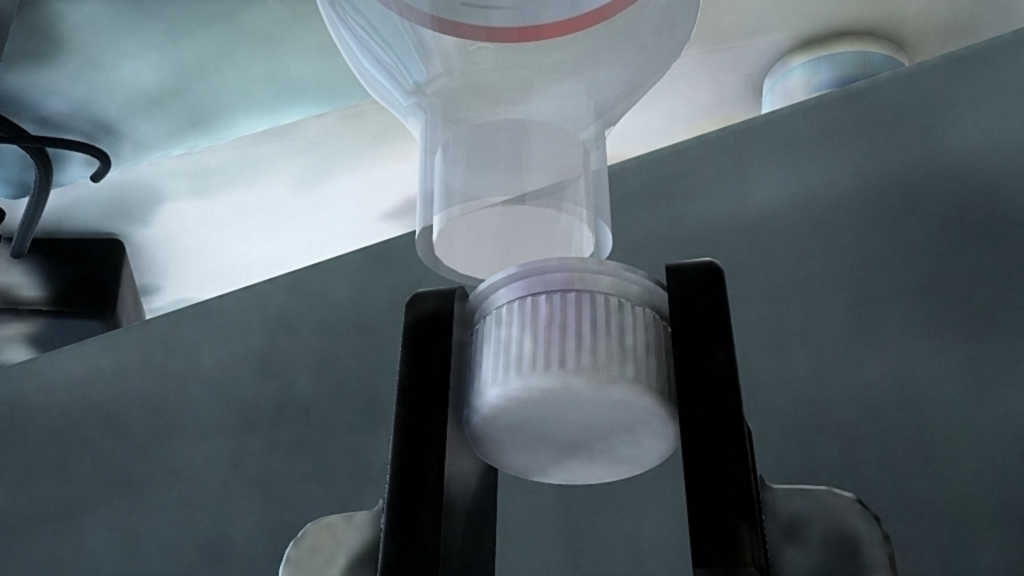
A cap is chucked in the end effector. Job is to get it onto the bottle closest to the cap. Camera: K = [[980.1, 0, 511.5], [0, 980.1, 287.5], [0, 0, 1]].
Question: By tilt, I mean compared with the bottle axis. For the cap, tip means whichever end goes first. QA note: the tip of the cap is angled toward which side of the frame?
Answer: Right
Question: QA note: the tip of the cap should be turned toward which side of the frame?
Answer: Left
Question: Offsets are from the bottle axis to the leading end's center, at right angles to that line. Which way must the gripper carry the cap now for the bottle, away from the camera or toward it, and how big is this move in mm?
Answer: Away from the camera, 6.5 mm.
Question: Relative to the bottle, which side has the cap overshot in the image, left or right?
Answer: Right
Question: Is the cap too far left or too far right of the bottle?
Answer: right
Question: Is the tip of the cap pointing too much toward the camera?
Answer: No
